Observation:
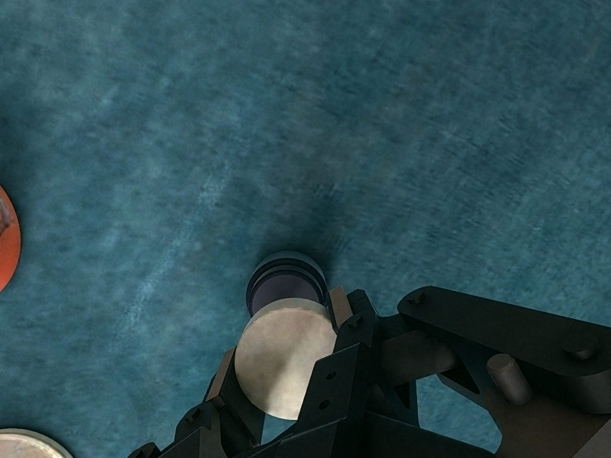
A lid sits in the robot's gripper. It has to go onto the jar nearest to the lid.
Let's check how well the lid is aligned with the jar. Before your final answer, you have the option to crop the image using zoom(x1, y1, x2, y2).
zoom(210, 190, 440, 420)
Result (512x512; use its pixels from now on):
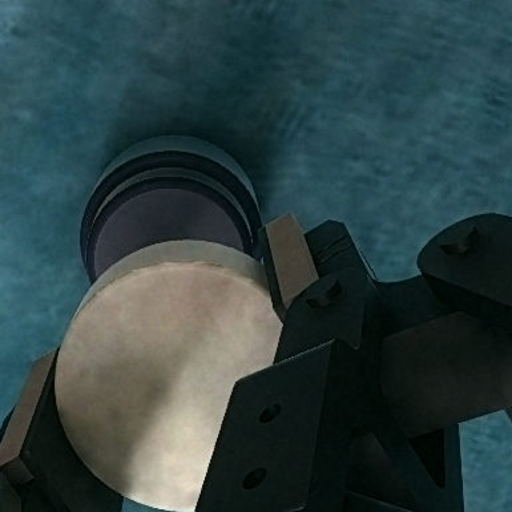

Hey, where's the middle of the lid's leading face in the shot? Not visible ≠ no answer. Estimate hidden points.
[189, 357]

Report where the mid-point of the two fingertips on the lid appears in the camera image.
[193, 342]

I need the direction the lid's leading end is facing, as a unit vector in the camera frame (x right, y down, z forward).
[0.03, -0.11, 0.99]

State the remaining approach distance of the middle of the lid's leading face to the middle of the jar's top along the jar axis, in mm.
35.8 mm

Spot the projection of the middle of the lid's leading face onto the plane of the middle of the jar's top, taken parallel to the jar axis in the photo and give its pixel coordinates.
[192, 279]

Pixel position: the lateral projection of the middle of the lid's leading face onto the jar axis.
[161, 335]

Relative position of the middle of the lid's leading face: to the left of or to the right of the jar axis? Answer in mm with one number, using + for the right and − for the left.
4.9

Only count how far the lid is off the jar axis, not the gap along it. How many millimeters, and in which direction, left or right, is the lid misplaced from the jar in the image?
4.9 mm, right

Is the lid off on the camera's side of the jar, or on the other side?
the other side

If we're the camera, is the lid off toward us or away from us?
away from us
